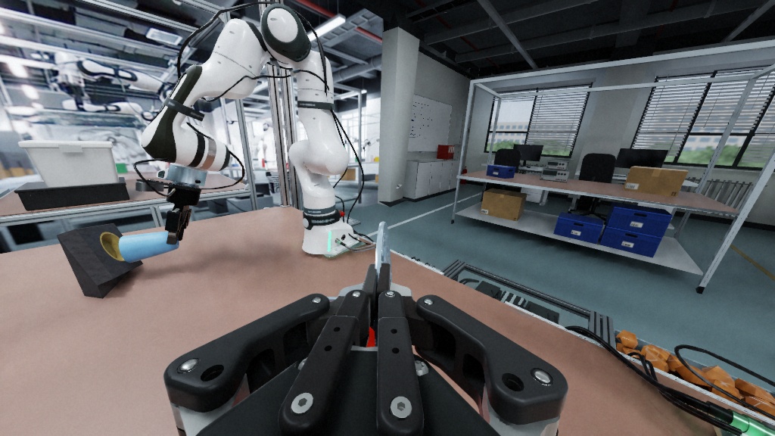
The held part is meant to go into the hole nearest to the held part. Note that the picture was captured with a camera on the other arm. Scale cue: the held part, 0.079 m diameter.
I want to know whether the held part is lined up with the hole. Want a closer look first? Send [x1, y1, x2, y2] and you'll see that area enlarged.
[80, 210, 180, 310]
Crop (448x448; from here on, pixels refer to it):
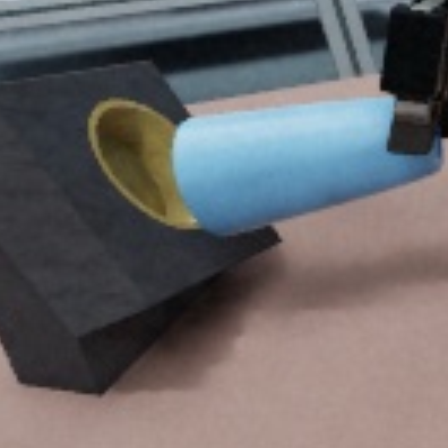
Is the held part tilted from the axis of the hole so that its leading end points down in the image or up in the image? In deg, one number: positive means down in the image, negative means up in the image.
-14
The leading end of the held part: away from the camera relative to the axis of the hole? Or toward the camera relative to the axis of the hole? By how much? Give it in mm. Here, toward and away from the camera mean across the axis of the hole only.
Can't tell exactly from this view: somewhere between 1.0 mm toward and 14.0 mm away. A closer look or another angle would help.
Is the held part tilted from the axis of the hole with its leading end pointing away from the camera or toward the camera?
toward
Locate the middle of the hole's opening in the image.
[158, 164]
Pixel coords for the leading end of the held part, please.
[209, 177]
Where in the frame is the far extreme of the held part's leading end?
[236, 165]
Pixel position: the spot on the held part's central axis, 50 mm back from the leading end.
[314, 157]
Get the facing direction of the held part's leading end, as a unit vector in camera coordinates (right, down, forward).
[-0.85, 0.21, -0.48]
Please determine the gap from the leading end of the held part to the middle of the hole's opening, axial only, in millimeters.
12.6 mm
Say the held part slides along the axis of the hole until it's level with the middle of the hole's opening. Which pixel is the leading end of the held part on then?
[184, 187]
